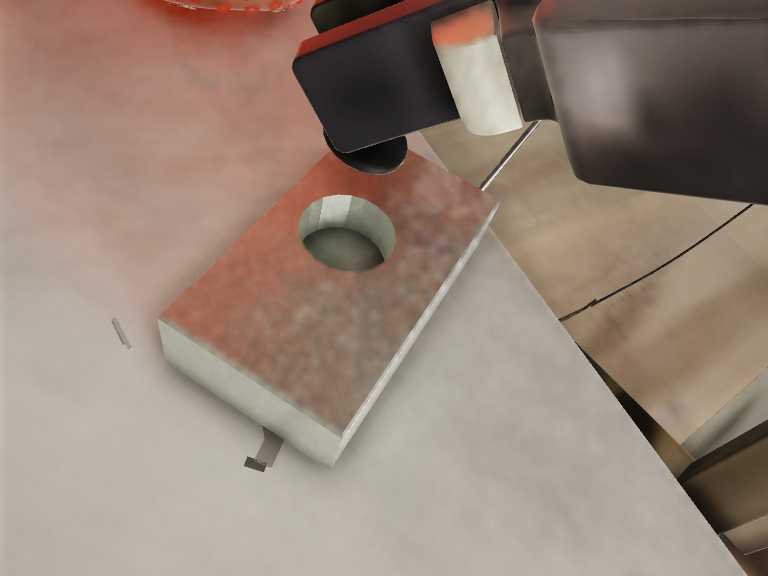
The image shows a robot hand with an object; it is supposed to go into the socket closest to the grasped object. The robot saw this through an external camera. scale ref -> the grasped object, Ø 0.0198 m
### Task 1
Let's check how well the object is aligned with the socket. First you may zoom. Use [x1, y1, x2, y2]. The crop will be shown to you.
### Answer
[230, 70, 470, 310]
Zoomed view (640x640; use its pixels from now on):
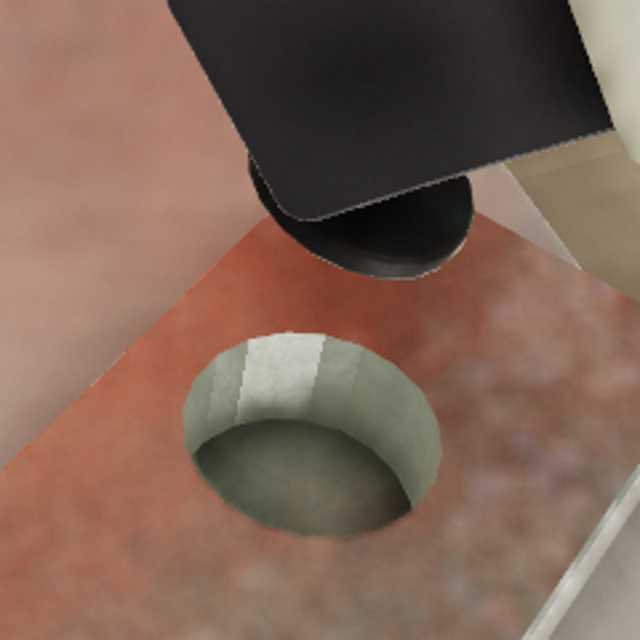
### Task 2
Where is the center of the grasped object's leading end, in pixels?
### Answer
(355, 193)
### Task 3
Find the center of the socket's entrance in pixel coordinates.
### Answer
(313, 430)
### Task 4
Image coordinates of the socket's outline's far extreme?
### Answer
(335, 337)
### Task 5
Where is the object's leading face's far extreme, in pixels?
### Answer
(372, 119)
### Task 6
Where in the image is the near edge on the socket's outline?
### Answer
(290, 534)
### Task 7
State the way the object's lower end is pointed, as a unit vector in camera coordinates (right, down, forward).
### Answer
[-0.40, 0.51, 0.77]
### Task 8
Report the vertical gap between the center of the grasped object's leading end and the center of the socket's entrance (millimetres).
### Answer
18 mm
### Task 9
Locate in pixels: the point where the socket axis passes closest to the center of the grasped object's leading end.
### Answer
(346, 293)
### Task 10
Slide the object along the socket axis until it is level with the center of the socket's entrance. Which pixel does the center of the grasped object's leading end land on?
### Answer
(324, 333)
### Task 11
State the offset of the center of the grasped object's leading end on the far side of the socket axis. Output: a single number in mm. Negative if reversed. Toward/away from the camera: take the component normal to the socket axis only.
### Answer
+12
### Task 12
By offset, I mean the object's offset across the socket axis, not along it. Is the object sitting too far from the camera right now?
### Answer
Yes
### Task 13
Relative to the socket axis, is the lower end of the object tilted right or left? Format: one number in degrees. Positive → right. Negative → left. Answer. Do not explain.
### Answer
-12.0
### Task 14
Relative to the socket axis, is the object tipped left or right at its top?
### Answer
right
